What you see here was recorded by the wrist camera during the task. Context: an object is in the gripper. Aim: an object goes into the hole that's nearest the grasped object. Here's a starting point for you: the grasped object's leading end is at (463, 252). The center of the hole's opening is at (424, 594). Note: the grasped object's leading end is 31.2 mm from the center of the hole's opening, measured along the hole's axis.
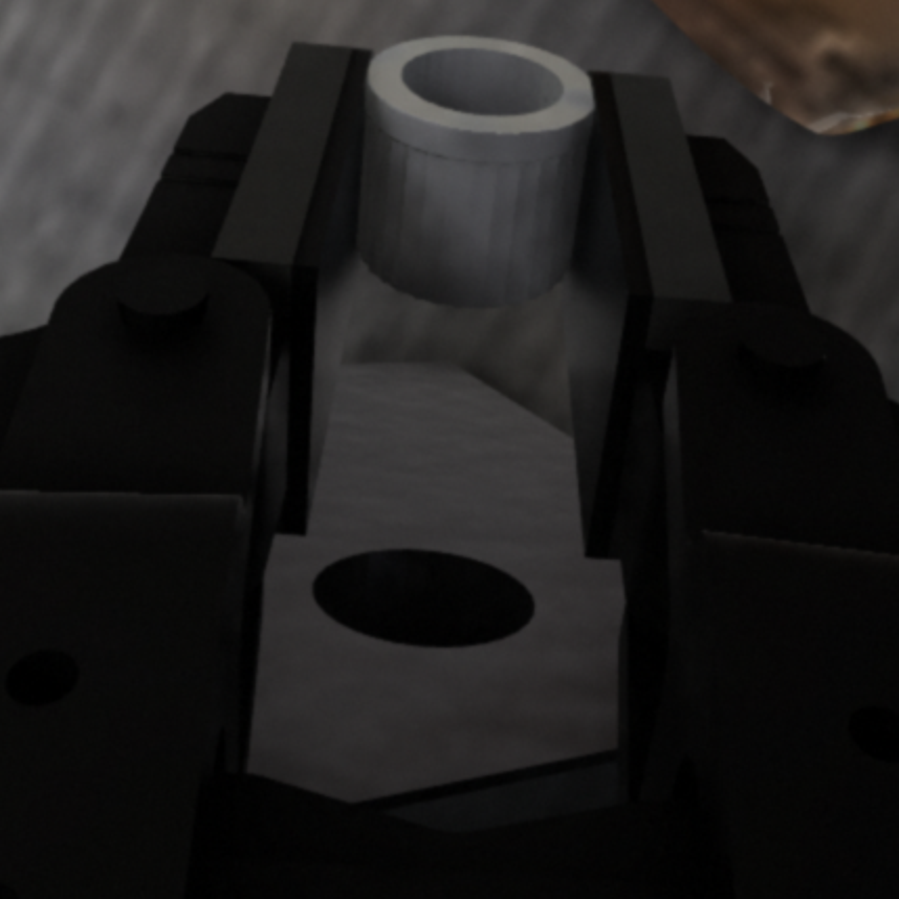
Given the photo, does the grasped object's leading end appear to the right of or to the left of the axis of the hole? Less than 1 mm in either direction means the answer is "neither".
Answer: neither
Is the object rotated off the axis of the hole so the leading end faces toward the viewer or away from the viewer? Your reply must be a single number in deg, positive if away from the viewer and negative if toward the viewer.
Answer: 20
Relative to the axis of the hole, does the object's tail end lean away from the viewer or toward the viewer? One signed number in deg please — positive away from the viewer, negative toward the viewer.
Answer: -20
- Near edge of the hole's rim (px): (418, 646)
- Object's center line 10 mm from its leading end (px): (475, 151)
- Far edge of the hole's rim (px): (429, 550)
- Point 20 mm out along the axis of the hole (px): (448, 377)
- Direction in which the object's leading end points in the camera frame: [-0.11, 0.89, 0.44]
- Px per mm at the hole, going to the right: 11.2
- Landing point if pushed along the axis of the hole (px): (425, 594)
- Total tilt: 20°
